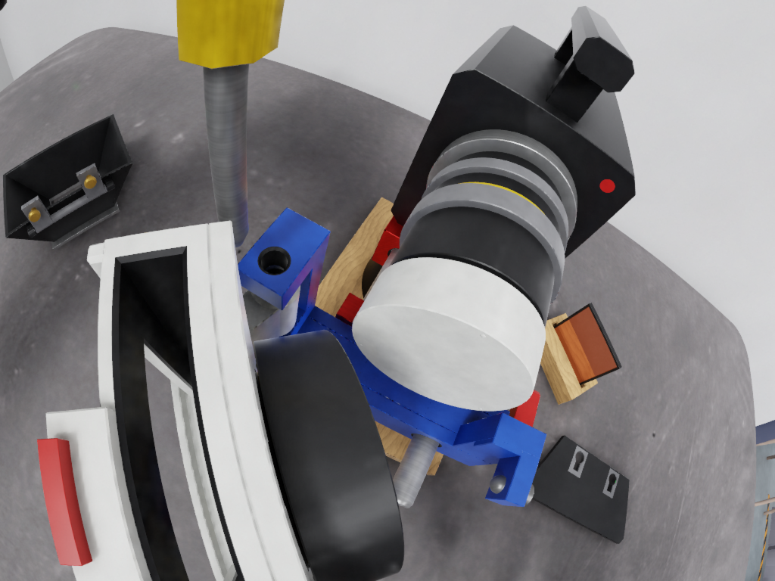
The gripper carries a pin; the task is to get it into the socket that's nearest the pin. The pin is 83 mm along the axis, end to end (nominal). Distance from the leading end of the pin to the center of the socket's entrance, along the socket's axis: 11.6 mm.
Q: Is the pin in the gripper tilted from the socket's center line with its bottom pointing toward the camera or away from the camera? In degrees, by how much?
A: 1° away

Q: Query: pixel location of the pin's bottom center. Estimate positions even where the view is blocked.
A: (235, 241)

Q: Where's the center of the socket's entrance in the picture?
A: (274, 260)

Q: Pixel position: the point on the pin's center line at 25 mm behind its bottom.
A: (228, 168)

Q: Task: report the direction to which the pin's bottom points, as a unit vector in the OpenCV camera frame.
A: [-0.28, 0.44, 0.85]

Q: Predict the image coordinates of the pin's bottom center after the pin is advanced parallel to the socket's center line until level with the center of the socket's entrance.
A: (239, 265)
